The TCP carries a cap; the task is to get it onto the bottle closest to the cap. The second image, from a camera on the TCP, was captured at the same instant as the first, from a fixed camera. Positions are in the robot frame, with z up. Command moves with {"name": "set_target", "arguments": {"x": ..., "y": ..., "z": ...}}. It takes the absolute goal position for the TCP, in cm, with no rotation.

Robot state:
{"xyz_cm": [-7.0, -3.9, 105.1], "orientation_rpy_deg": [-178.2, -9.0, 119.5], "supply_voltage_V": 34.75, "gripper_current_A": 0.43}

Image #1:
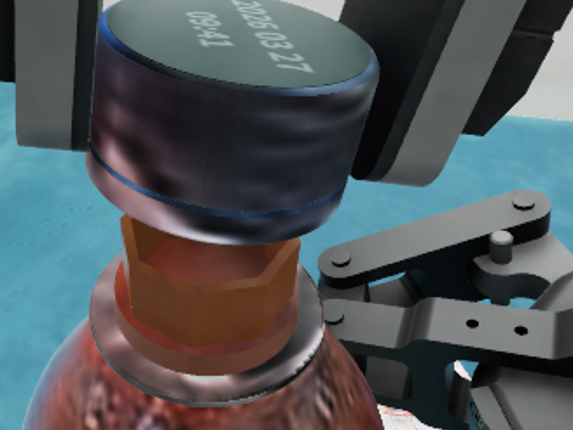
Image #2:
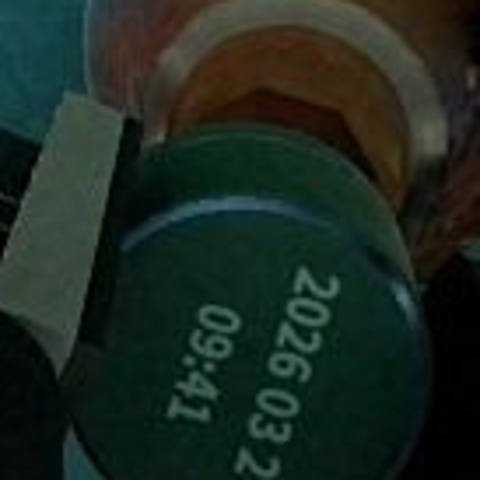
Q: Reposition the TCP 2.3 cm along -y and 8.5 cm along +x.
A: {"name": "set_target", "arguments": {"x": 1.5, "y": -6.2, "z": 105.1}}
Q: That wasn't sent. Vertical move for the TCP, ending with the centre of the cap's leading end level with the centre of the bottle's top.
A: {"name": "set_target", "arguments": {"x": -7.0, "y": -3.9, "z": 103.9}}
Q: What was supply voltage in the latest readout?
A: 34.75 V
